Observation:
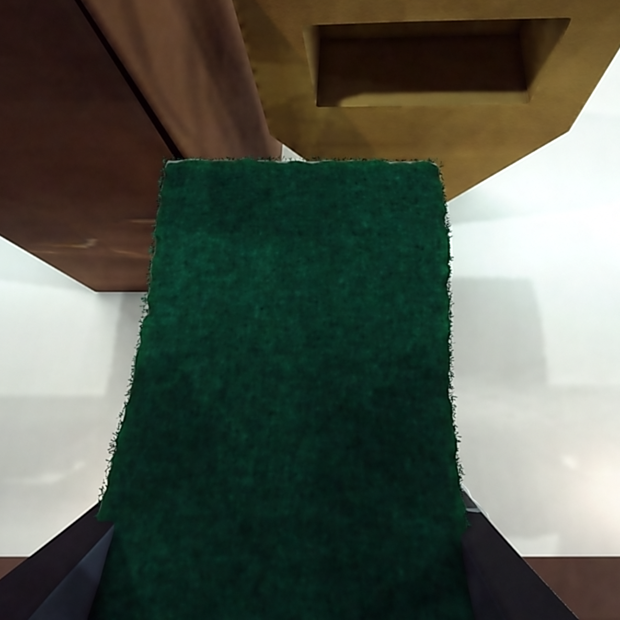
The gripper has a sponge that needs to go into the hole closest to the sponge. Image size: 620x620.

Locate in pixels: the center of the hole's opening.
(426, 67)
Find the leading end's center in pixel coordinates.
(305, 189)
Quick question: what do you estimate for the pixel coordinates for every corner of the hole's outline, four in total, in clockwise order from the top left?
(301, 24), (571, 16), (531, 103), (313, 107)
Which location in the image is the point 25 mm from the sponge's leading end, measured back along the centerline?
(300, 271)
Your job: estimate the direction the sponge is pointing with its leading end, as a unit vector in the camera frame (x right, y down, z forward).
[0.02, -0.91, 0.41]
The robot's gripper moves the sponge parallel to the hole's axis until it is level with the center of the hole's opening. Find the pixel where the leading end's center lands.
(313, 72)
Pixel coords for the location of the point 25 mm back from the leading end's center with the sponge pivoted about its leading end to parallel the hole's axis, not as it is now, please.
(299, 273)
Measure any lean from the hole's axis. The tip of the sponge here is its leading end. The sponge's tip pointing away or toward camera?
away
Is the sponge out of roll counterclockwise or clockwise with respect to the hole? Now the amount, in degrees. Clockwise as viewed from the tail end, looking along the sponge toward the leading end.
3° clockwise
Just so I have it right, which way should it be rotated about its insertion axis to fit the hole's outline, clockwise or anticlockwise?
Anticlockwise
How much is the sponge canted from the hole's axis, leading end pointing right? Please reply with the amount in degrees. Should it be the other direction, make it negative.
-1
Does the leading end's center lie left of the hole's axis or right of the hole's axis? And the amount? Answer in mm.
34.1 mm left
